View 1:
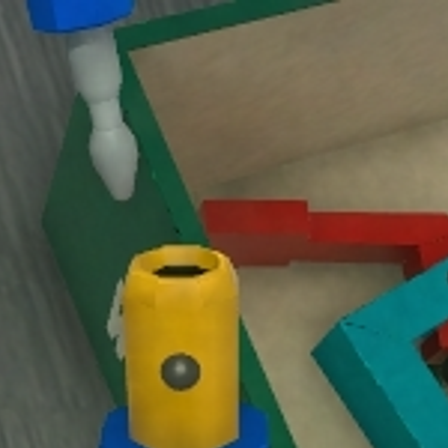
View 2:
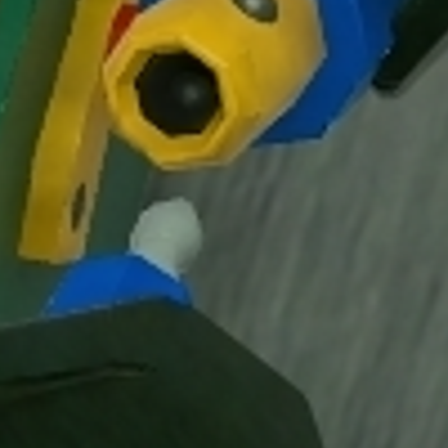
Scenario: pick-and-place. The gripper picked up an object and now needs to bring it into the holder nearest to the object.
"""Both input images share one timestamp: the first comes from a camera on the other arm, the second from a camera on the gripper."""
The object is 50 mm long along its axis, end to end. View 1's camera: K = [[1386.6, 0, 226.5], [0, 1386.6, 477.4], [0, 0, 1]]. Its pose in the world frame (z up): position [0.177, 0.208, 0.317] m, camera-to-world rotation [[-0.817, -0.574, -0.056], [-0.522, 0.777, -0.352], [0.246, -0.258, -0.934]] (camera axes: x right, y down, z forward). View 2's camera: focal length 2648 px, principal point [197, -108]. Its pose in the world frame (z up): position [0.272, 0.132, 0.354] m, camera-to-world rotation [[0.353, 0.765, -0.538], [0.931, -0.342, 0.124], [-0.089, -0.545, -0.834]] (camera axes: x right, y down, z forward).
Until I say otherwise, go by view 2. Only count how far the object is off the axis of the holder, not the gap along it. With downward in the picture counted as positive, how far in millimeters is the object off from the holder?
+5.7 mm

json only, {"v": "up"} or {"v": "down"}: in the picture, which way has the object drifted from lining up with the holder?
{"v": "down"}

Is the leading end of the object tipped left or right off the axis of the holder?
left

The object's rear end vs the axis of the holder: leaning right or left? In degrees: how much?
7° right

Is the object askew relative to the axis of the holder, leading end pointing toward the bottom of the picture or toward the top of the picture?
up
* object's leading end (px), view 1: [124, 199]
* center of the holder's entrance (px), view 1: [180, 263]
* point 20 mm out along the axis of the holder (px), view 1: [169, 50]
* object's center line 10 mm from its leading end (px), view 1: [101, 96]
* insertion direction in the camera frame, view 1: [0.03, 0.87, 0.49]
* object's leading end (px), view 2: [181, 209]
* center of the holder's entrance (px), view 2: [170, 98]
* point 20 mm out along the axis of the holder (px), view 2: [62, 196]
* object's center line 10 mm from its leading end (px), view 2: [149, 273]
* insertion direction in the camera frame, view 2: [0.32, -0.23, 0.92]
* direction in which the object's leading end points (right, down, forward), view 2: [0.20, -0.29, 0.94]
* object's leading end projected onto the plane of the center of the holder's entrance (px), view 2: [207, 182]
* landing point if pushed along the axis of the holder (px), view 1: [127, 252]

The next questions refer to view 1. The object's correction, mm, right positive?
5.1 mm

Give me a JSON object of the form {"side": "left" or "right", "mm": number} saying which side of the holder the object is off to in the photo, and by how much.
{"side": "left", "mm": 5.1}
